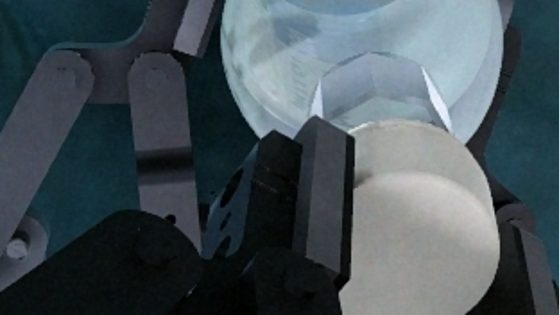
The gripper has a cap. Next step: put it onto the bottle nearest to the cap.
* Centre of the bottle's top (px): (383, 156)
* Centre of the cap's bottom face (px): (394, 198)
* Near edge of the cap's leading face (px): (379, 119)
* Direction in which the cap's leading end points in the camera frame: [-0.11, -0.50, 0.86]
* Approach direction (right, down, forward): [-0.13, -0.51, 0.85]
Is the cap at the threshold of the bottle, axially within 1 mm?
No
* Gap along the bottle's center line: 9.3 mm
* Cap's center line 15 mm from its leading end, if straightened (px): (404, 247)
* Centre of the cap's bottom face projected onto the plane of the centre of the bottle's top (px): (389, 171)
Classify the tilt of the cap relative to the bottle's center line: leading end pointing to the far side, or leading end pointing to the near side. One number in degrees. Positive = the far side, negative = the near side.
+1
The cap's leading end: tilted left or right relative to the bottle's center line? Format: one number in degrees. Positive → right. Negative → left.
+1
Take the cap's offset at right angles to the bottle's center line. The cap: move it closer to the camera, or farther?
Closer
